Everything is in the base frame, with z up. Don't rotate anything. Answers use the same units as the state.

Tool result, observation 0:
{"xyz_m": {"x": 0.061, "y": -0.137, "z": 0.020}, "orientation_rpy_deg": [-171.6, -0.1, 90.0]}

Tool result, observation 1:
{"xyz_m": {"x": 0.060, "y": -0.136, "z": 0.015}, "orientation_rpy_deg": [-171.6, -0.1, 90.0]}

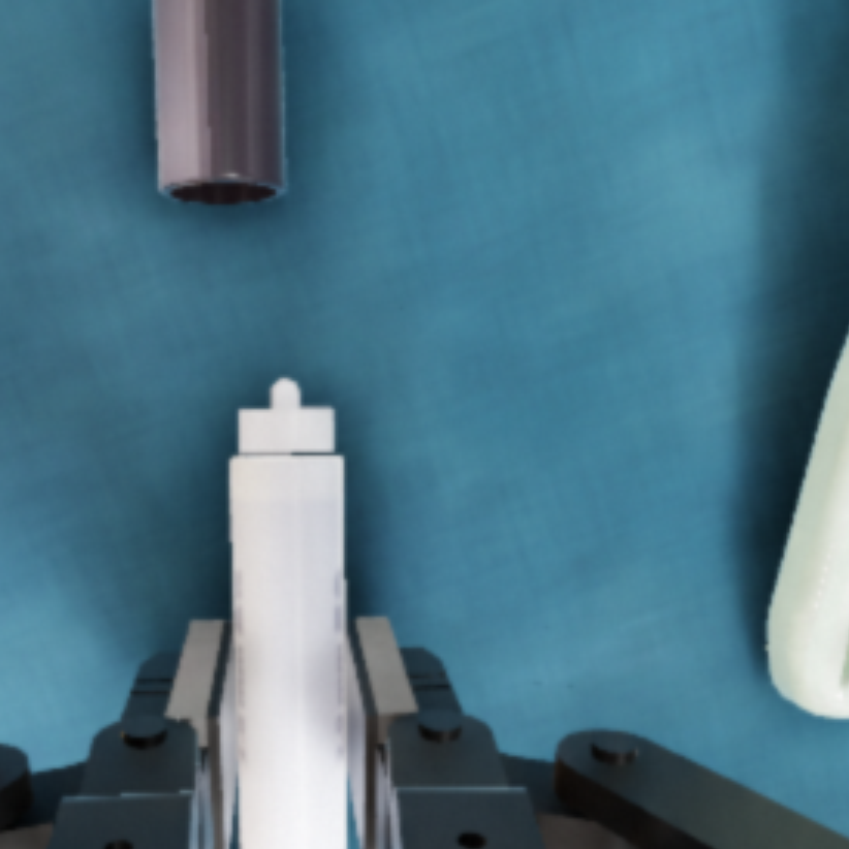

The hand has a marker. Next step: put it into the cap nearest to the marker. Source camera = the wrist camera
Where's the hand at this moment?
{"x": 0.060, "y": -0.136, "z": 0.015}
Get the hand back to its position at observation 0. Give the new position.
{"x": 0.061, "y": -0.137, "z": 0.020}
